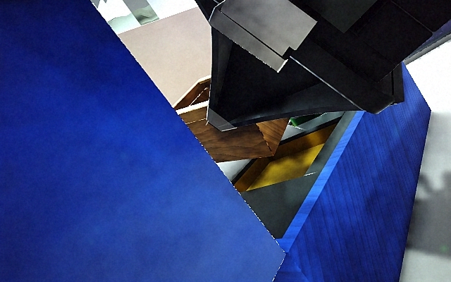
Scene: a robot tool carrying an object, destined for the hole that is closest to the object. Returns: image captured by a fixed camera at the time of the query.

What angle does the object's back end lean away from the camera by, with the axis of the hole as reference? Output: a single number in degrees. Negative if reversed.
-18
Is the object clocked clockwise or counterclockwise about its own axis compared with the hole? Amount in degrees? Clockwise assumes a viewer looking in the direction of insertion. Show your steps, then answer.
Across its leading end, its midline runs from [209, 141] to [286, 127]
Matched to the hole, that would run from [211, 139] to [285, 130]
So it's rolled about 6° counterclockwise
Final answer: counterclockwise, 6°
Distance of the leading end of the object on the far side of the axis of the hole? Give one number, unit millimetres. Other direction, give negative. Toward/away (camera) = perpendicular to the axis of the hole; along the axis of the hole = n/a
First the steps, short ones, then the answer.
Leading end at [244, 135], hole at [276, 158]
Gap along the axis ≈ 16.1 mm
Pushed straight in, it lands at [259, 157]
Its miss has a component of 10.6 px away from the camera
Scale that way ≈ 0.48 px/mm
Offset = 10.6 / 0.48 = 22.1 mm
Final answer: 22.1
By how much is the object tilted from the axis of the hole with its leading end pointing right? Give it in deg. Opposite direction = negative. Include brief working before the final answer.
Leading end at [244, 135]
10 mm back along its center line: [236, 121]
If it were straight, that would be at [234, 121]
The difference has a component of 1.6 px right
At about 1.75 px/mm, that's 1.6 / 1.75 = 0.9 mm
Its back end leans asin(0.9 / 10) = 5° that way, so its leading end points left
Final answer: -5
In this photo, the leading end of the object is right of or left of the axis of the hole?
left
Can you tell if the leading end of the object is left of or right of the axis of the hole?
left
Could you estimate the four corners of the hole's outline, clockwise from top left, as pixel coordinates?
[261, 149], [342, 116], [303, 175], [216, 198]
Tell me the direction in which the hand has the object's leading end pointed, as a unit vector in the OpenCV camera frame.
[0.47, 0.77, 0.43]
